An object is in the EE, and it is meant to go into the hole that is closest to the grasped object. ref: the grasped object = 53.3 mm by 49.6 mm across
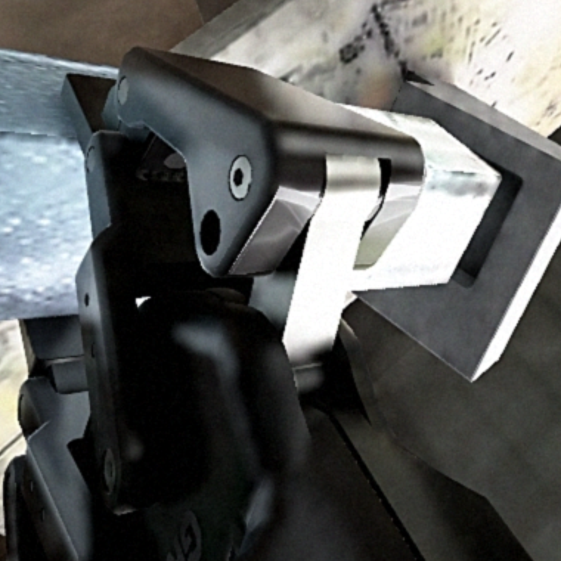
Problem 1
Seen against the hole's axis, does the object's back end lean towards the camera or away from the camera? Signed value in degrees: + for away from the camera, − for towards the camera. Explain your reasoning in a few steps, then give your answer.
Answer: If it were straight, the object would be seen about 26° from end-on
It's seen about 43° from end-on
Its back end leans 43 - 26 = 17° away from the camera, so its leading end points towards the camera
=> +17

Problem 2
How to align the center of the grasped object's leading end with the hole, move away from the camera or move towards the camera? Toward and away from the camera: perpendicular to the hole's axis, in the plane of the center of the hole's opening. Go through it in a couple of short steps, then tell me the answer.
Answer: Leading end at [436, 198], hole at [447, 206]
Gap along the axis ≈ 13.4 mm
Pushed straight in, it lands at [449, 195]
Its miss has a component of 4.1 px towards the camera
Scale that way ≈ 2.04 px/mm
Offset = 4.1 / 2.04 = 2.0 mm
=> Away

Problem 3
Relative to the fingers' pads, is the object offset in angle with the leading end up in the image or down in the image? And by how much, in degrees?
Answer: 0 deg

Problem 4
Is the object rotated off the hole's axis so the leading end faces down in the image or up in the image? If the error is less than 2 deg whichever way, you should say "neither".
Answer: Down

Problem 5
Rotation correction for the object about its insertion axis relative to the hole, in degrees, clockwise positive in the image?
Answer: -4

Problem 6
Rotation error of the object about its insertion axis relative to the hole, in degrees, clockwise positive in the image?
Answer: +4

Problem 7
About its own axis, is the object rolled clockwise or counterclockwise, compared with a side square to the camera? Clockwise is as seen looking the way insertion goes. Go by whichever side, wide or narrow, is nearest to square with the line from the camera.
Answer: Clockwise

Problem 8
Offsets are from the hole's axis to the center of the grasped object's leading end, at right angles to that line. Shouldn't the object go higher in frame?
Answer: No

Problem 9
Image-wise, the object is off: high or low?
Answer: High
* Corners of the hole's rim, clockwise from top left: [425, 124], [525, 179], [469, 291], [378, 230]
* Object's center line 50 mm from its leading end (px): [344, 194]
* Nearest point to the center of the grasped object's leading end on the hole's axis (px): [434, 209]
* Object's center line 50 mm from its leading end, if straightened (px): [375, 208]
